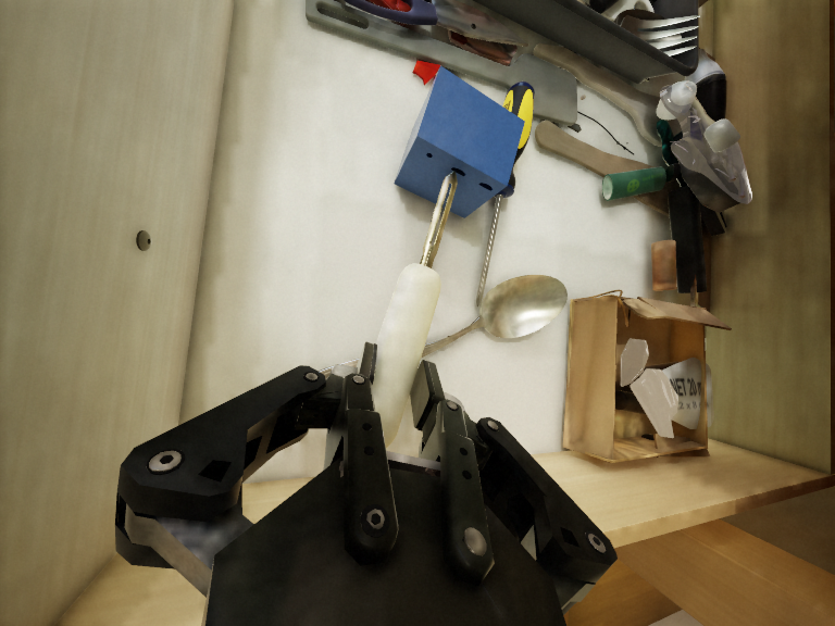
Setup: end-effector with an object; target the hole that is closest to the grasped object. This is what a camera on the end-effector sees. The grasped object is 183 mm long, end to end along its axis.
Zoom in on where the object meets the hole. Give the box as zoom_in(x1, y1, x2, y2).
zoom_in(410, 130, 520, 240)
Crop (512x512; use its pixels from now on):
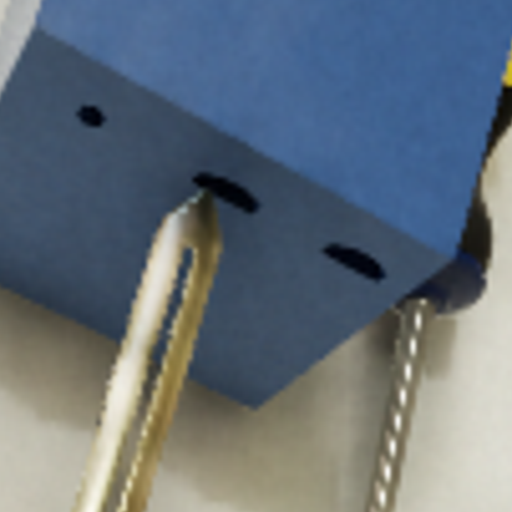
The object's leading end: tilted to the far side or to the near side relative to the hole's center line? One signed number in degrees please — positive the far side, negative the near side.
-1
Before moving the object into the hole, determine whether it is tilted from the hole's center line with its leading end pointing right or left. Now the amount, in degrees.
right, 1°
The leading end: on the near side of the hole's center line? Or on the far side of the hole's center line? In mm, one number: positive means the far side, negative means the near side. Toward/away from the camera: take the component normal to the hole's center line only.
-2
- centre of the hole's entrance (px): (228, 191)
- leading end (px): (208, 190)
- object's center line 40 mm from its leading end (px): (127, 444)
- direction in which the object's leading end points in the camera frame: [0.30, -0.95, 0.13]
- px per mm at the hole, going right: 6.9
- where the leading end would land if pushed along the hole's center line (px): (211, 178)
